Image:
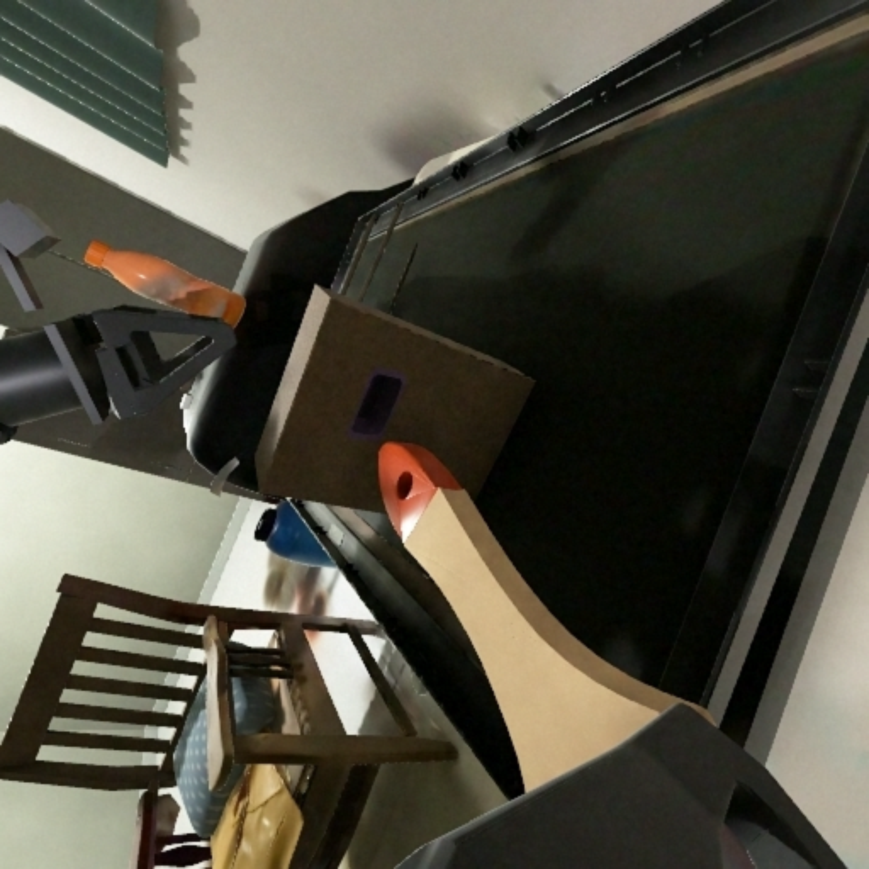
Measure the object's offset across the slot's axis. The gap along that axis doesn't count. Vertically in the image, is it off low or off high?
Low
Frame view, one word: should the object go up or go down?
up
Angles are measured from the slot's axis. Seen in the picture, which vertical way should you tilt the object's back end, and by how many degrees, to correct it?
Up, 8.8°
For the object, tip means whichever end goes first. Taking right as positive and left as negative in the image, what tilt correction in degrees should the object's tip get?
2.9°
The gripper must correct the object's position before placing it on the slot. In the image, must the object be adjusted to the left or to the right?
To the right
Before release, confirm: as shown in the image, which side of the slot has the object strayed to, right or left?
Left
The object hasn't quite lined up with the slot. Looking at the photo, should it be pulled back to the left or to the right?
It should be pulled back to the right.
